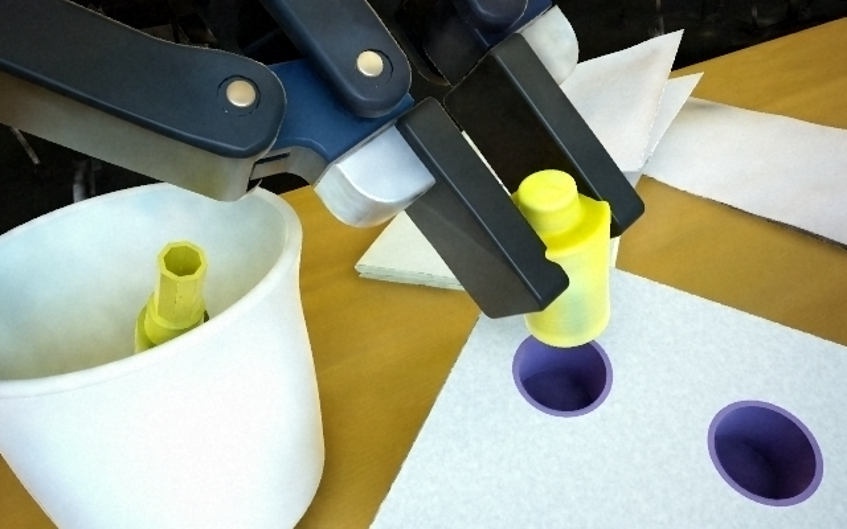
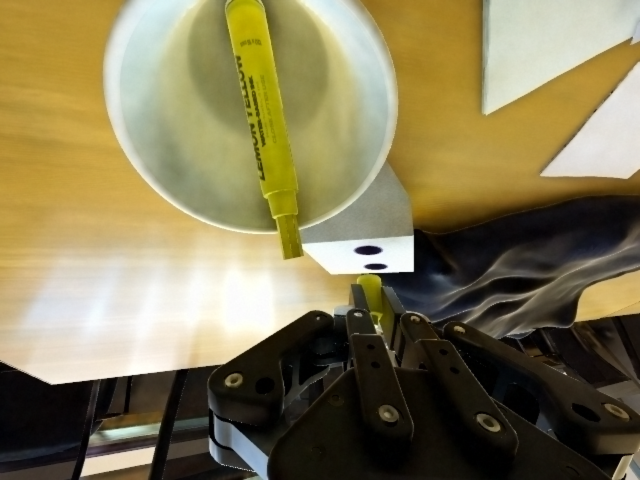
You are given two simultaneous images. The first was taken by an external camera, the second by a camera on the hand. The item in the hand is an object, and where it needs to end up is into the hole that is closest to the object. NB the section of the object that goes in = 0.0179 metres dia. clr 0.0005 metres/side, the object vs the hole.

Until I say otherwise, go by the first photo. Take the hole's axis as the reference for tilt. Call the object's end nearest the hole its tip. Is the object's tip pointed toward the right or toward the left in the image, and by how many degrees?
Toward the right, 13°

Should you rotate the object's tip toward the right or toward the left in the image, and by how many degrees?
Toward the left, 13°

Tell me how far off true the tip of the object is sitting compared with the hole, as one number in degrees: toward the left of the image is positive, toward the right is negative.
-13°

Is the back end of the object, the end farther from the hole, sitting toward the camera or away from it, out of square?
Away from it

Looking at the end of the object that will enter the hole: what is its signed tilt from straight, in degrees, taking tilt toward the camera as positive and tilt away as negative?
5°

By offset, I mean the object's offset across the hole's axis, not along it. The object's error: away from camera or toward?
Away from the camera.

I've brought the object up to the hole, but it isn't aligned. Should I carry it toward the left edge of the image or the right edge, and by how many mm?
The right edge, 2 mm

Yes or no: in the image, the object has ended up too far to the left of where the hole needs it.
Yes
